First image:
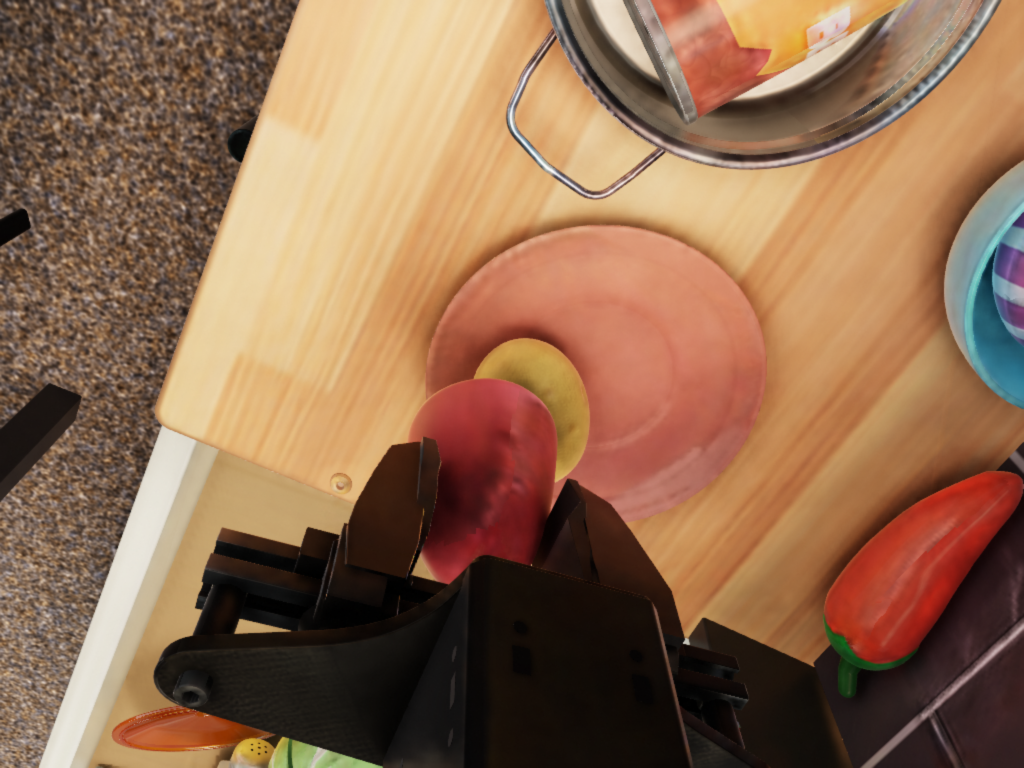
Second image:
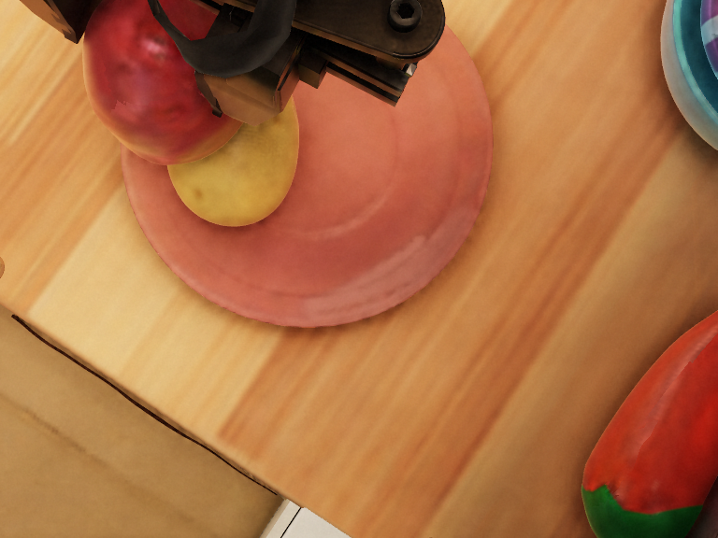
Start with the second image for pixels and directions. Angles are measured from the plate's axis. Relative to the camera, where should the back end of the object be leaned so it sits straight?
Away from the camera
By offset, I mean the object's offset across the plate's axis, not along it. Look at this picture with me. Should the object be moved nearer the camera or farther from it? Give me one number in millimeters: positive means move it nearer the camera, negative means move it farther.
+12.0 mm
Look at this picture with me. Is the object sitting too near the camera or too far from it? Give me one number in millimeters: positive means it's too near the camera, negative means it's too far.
-12.0 mm
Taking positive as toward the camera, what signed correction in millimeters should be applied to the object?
+12.0 mm
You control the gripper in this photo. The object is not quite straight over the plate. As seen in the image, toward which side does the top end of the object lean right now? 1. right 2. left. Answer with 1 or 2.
2
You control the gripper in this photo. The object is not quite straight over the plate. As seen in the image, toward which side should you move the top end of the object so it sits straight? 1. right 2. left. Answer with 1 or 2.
1
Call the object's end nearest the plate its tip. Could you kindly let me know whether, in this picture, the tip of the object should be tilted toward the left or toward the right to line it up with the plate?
The tip should be tilted toward the left.
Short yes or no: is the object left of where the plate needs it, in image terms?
Yes
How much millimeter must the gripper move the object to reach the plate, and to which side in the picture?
27.5 mm to the right
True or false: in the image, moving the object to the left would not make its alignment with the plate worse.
False
